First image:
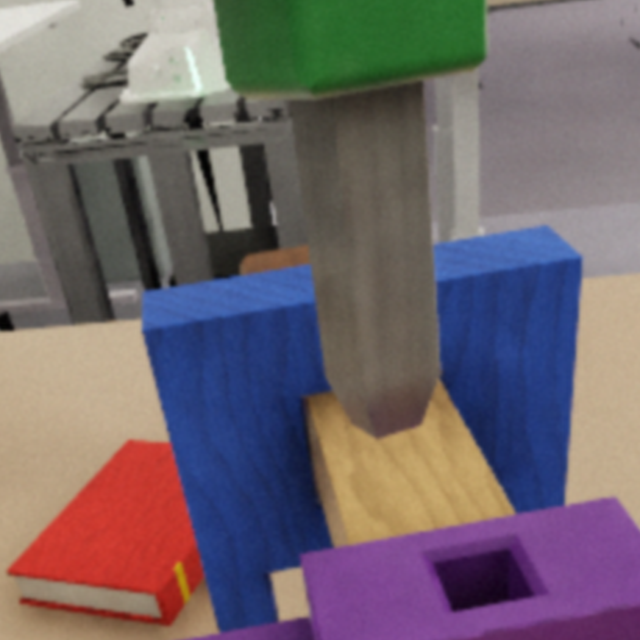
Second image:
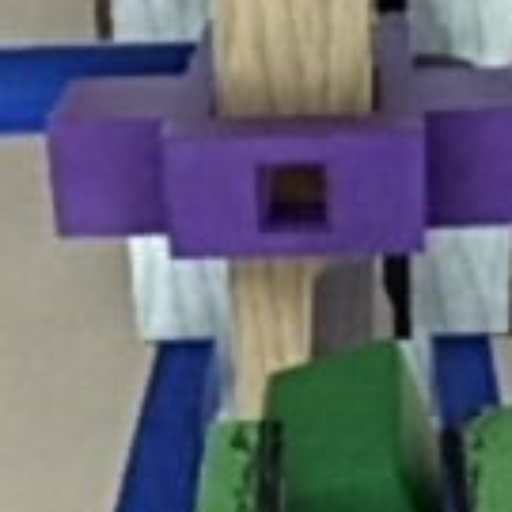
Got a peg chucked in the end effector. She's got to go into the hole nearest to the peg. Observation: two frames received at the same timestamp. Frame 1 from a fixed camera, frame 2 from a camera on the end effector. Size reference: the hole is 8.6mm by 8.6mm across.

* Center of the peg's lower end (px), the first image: x=386, y=426
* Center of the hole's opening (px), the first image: x=482, y=572
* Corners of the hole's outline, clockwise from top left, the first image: x=427, y=554, x=512, y=538, x=541, y=591, x=449, y=608
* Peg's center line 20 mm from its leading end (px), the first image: x=365, y=197
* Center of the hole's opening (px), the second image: x=294, y=196
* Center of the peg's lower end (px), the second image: x=352, y=273
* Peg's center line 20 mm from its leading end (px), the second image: x=352, y=363
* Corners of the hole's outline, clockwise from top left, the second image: x=258, y=165, x=326, y=163, x=329, y=227, x=262, y=229
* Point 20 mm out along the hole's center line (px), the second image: x=287, y=254
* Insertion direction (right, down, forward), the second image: [-0.02, -0.38, 0.92]
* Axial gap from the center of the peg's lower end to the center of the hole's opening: 16.1 mm
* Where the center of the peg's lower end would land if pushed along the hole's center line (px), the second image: x=353, y=226
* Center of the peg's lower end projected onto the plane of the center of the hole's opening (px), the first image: x=397, y=560

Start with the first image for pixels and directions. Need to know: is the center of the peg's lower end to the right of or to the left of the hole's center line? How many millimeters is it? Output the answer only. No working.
8.8 mm left

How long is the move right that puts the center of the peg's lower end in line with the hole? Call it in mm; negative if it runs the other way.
8.8

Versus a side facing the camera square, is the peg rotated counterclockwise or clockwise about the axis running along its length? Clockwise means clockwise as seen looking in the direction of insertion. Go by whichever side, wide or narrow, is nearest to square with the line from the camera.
Counterclockwise

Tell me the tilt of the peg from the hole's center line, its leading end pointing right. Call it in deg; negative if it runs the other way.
1

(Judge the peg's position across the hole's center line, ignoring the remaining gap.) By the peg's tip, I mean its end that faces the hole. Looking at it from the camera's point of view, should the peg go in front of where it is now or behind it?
front

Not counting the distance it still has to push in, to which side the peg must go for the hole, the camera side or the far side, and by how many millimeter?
To the camera side, 2.7 mm.

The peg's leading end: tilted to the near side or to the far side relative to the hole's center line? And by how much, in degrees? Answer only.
7 degrees to the near side

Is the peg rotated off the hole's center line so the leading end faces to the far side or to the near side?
Near side

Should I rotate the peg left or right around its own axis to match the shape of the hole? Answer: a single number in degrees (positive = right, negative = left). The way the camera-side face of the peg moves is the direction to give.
-19
